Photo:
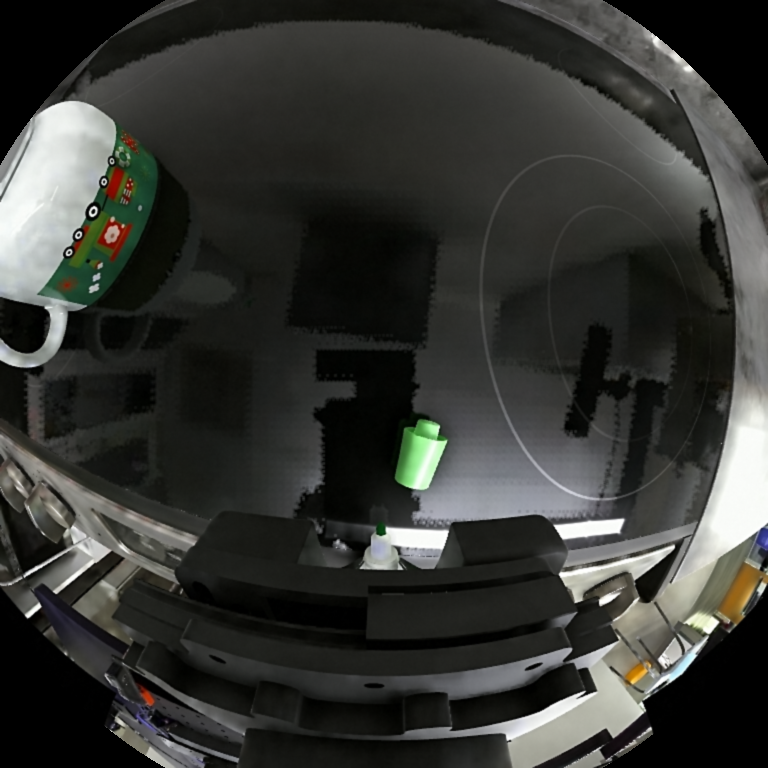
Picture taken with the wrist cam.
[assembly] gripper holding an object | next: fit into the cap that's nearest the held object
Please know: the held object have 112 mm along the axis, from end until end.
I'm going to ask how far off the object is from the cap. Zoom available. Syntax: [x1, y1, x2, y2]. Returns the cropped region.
[330, 460, 450, 580]
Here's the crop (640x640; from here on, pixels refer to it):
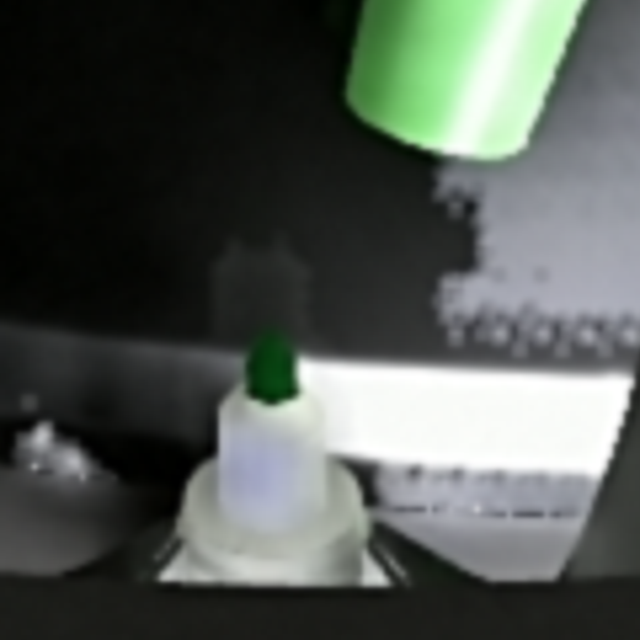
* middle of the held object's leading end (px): (271, 335)
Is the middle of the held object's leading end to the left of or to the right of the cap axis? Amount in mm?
left, 7.7 mm
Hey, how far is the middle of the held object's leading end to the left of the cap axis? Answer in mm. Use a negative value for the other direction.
7.7
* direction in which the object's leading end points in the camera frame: [0.00, -0.98, -0.20]
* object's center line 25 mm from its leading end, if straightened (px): (202, 558)
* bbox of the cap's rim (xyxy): [353, 81, 517, 153]
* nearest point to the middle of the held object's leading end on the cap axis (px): (370, 321)
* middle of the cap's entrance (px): (435, 116)
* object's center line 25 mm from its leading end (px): (273, 542)
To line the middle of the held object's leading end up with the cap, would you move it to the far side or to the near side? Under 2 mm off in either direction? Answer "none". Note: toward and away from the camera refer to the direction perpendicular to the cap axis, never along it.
far side
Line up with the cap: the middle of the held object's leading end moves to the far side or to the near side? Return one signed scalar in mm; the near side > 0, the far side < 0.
-7.5
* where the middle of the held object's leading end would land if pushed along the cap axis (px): (335, 120)
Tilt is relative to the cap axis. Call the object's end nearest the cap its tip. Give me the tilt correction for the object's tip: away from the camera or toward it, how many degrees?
Away from the camera, 10°
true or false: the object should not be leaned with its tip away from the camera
false
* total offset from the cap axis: 10.8 mm
